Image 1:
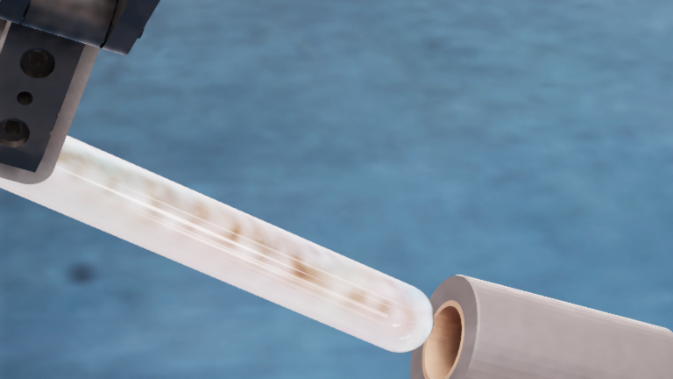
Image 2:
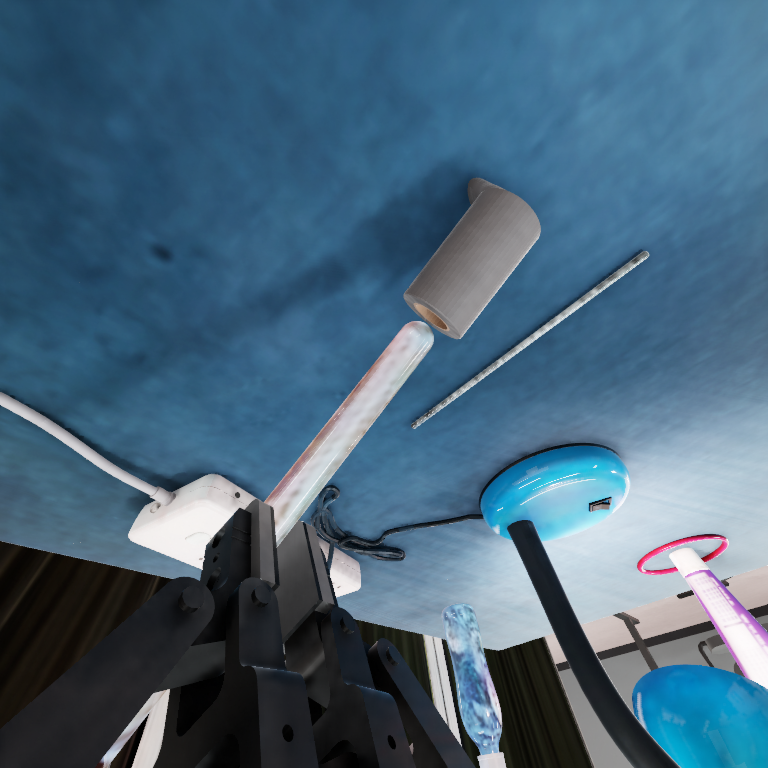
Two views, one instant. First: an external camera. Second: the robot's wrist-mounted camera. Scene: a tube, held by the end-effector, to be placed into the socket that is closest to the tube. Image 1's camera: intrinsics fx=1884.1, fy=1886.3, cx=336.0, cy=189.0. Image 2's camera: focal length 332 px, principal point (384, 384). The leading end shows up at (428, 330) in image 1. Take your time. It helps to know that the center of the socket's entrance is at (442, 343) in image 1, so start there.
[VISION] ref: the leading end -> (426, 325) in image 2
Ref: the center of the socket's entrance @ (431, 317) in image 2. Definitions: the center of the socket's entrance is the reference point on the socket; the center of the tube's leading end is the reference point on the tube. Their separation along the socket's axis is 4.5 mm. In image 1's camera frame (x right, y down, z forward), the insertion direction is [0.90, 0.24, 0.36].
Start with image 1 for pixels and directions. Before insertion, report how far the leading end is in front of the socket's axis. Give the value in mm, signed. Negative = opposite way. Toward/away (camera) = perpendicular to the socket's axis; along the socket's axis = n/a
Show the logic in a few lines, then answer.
Image 1: leading end at (428, 330), socket at (442, 343)
Image 2: leading end at (426, 325), socket at (431, 317)
Let g be the gap along the axis, d the offset away from image 1's camera, and s the offset downward in image 1
s ≈ -2.1 mm
In image 1 it looks 3.8 mm out along the axis: 0.9 g + 0.43 d = 3.8
In image 2 it looks 0.5 mm across the axis (right is positive): -1.0 d + 0.09 s = 0.5
Solving: g = 4.6 mm, d = -0.7 mm
Answer: 0.7
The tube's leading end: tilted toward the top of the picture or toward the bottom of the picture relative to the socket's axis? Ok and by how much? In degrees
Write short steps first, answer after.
Leading end at (428, 330)
50 mm back along its center line: (231, 246)
If it were straight, that would be at (220, 279)
The difference has a component of 34.7 px toward the top of the picture
At about 4.72 px/mm, that's 34.7 / 4.72 = 7.4 mm
Its rear end leans asin(7.4 / 50) = 9° that way, so its leading end points toward the bottom of the picture
Answer: Down, 9°
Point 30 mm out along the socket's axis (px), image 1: (321, 313)
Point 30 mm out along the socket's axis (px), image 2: (389, 371)
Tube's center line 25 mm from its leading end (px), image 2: (391, 370)
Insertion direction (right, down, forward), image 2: [0.61, -0.79, -0.03]
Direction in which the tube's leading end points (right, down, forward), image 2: [0.61, -0.78, 0.12]
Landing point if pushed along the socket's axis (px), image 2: (432, 317)
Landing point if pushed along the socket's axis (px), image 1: (446, 334)
